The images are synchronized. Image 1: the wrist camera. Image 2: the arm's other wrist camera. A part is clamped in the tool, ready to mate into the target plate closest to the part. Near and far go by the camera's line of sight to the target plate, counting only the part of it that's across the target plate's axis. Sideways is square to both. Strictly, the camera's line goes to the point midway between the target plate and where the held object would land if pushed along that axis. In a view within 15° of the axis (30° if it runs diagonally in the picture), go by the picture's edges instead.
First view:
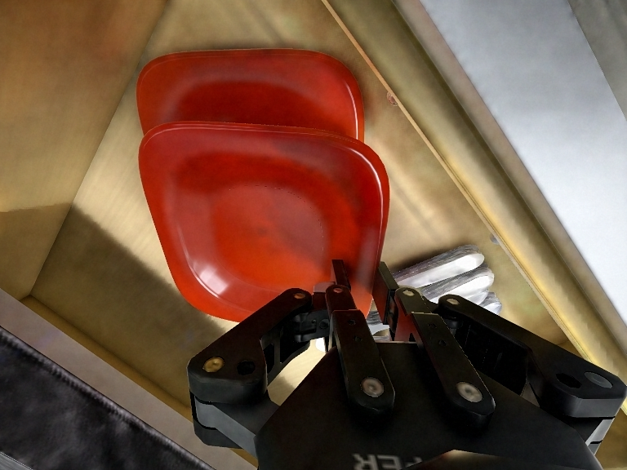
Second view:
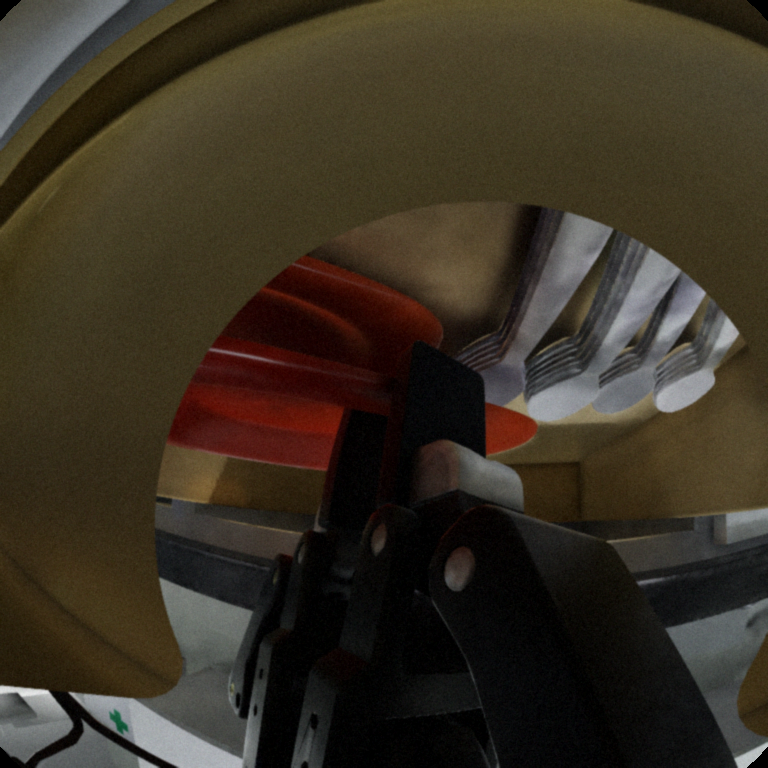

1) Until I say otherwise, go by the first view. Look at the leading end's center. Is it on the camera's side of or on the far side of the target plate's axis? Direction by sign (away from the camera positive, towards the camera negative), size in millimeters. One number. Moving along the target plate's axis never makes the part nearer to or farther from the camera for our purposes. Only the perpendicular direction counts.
7.5
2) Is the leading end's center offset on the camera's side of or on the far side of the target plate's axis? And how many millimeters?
Far side, 7.5 mm
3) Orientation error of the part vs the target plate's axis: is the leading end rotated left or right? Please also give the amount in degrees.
Left, 1 degree
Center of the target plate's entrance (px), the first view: (247, 183)
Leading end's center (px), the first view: (267, 239)
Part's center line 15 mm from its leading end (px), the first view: (259, 251)
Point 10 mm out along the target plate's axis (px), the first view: (241, 188)
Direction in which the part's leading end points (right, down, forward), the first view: [0.20, -0.50, 0.84]
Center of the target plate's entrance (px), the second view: (224, 356)
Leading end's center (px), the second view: (293, 407)
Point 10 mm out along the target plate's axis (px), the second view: (219, 376)
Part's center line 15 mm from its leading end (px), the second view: (289, 443)
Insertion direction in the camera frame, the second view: [0.07, -0.94, 0.35]
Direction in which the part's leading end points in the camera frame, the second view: [0.04, -0.94, 0.35]
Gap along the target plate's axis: 21.9 mm
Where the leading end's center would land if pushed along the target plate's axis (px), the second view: (301, 357)
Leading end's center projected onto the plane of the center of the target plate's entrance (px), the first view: (278, 225)
